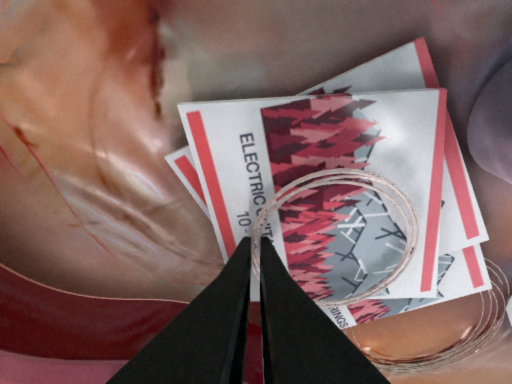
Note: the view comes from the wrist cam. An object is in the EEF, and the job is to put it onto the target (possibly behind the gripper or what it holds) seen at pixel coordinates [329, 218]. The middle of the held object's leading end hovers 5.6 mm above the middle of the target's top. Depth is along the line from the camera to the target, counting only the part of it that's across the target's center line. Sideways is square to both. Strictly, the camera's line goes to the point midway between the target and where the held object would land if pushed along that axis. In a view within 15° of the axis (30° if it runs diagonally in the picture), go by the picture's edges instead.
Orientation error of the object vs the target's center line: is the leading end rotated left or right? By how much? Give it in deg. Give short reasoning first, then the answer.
Leading end at (333, 243)
10 mm back along its center line: (339, 259)
If it were straight, that would be at (340, 259)
The difference has a component of 0.4 px left
At about 2.63 px/mm, that's 0.4 / 2.63 = 0.2 mm
Its back end leans asin(0.2 / 10) = 1° that way, so its leading end points right
Answer: 1° right
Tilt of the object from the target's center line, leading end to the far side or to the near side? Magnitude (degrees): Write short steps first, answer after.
If it were straight, the object would be seen about 39° from end-on
It's seen about 39° from end-on
Its back end leans 39 - 39 = 0°
Answer: 0°
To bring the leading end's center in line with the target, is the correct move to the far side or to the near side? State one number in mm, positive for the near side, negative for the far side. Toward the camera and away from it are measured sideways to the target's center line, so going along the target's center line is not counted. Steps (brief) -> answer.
Leading end at (333, 243), target at (329, 218)
Gap along the axis ≈ 5.6 mm
Pushed straight on, it lands at (330, 236)
Its miss has a component of 16.9 px to the far side
Scale that way ≈ 1.92 px/mm
Offset = 16.9 / 1.92 = 8.8 mm
Answer: 8.8
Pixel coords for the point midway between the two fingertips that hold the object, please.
(255, 247)
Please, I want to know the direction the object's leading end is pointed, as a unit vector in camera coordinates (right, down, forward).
[0.02, -0.44, 0.90]
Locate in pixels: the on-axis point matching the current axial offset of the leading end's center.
(332, 225)
